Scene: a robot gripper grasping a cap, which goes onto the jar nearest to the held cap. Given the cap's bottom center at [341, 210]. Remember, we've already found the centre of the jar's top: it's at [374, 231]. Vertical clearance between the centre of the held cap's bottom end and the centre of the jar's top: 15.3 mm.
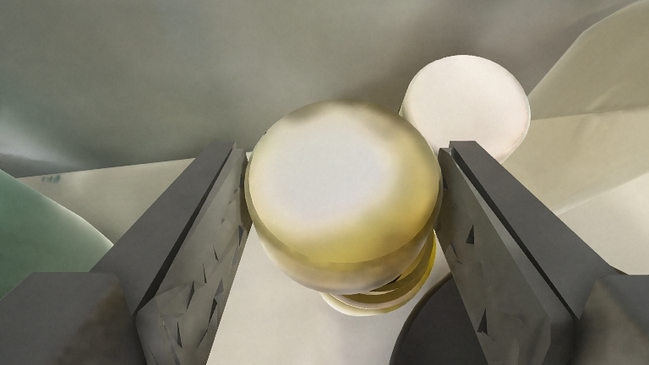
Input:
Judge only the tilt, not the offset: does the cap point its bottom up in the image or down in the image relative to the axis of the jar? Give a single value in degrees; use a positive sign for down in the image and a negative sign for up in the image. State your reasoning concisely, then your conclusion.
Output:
Bottom at [341, 210]
10 mm back along its center line: [342, 184]
If it were straight, that would be at [342, 194]
The difference has a component of 9.9 px up in the image
At about 5.79 px/mm, that's 9.9 / 5.79 = 1.7 mm
Its top leans asin(1.7 / 10) = 10° that way, so its bottom points down in the image
Answer: 10

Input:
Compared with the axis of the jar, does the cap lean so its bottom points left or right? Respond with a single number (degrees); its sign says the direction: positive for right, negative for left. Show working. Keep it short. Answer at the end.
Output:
Bottom at [341, 210]
10 mm back along its center line: [342, 184]
If it were straight, that would be at [342, 194]
The difference has a component of 0.6 px right
At about 6.11 px/mm, that's 0.6 / 6.11 = 0.1 mm
Its top leans asin(0.1 / 10) = 1° that way, so its bottom points left
Answer: -1
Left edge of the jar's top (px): [315, 231]
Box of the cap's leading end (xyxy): [256, 141, 426, 296]
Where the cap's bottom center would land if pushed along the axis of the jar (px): [340, 228]
